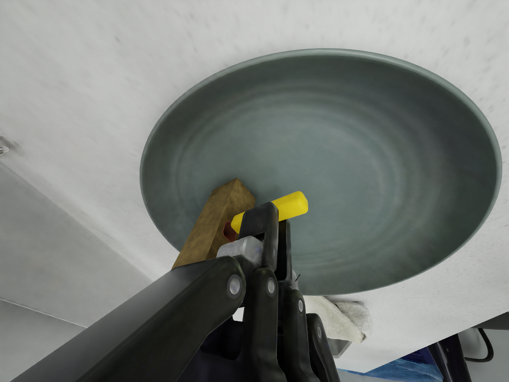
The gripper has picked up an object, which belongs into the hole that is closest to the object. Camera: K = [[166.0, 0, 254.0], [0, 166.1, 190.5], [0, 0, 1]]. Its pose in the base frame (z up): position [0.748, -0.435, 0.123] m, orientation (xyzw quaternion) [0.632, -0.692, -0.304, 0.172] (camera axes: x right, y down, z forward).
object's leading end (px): (235, 225)
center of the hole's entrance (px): (230, 231)
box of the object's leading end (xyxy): [228, 215, 241, 235]
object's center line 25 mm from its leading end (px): (264, 215)
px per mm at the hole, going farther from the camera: 1.0
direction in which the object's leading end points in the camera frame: [-0.80, 0.36, 0.48]
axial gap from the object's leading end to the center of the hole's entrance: 2.8 mm
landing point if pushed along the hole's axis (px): (232, 226)
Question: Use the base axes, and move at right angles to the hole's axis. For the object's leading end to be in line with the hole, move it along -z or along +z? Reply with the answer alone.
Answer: +z
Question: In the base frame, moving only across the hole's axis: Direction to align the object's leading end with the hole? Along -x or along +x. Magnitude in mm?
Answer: 0.5 mm +x
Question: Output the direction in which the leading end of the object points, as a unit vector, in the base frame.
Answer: [-0.46, 0.89, -0.02]
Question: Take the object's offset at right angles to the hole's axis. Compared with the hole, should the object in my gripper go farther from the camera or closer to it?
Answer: It should go closer to the camera.
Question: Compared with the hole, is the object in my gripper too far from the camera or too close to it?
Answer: It's too far from the camera.
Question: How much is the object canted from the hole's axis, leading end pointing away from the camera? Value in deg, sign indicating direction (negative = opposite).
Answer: +1
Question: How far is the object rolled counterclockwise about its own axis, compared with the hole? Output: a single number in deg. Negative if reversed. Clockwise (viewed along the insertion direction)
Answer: -5
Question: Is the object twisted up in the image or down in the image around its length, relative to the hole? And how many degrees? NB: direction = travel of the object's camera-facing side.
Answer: 5 degrees up
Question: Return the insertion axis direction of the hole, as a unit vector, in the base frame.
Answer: [-0.46, 0.89, 0.00]
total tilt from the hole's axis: 1 degree
